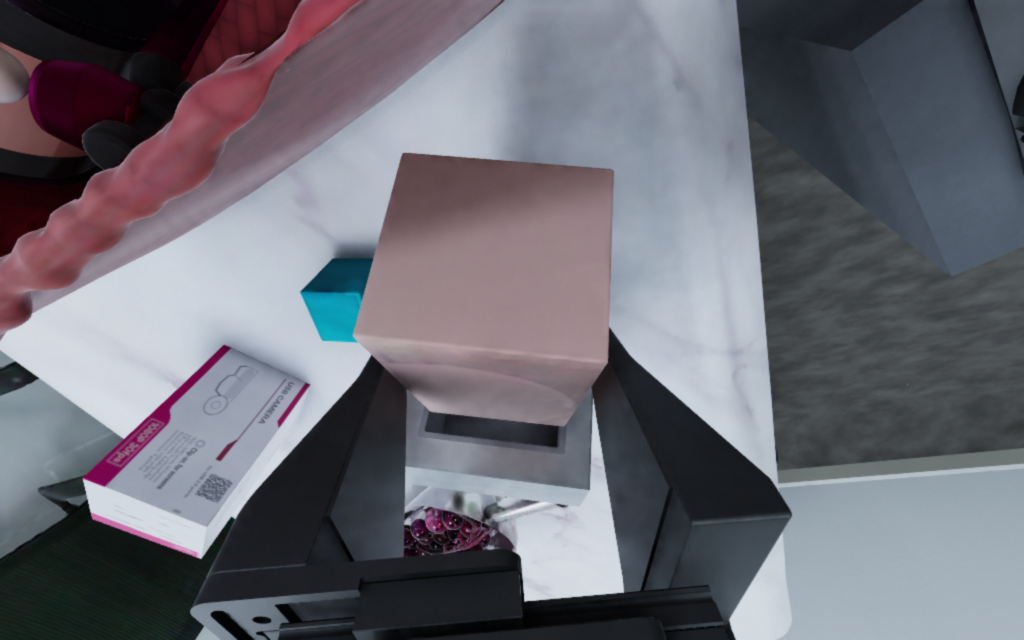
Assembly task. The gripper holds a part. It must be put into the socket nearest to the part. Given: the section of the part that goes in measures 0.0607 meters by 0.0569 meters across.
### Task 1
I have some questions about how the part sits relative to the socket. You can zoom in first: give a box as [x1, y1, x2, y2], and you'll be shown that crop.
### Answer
[280, 100, 710, 530]
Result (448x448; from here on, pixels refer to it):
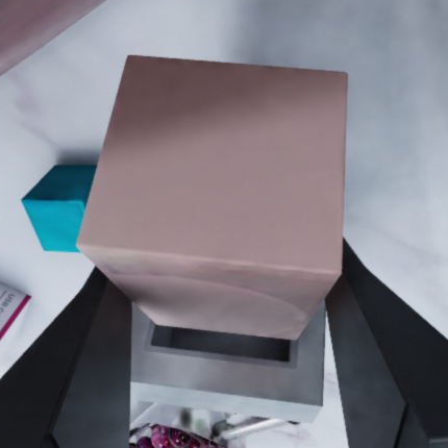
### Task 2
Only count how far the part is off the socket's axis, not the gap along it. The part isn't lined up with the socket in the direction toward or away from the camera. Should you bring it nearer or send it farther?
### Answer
Nearer
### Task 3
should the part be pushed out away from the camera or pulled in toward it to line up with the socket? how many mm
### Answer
pulled in toward the camera, 5.0 mm
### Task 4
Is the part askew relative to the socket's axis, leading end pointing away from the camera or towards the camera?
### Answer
Away
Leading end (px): [233, 269]
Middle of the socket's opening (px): [228, 292]
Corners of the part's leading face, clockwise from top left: [177, 206], [304, 218], [296, 340], [156, 325]
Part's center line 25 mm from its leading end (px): [232, 250]
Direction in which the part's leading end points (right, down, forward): [0.01, 0.38, 0.93]
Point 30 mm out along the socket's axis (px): [223, 262]
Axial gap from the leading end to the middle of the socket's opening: 1.27 cm
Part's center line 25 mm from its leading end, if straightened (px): [230, 241]
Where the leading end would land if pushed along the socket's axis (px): [235, 281]
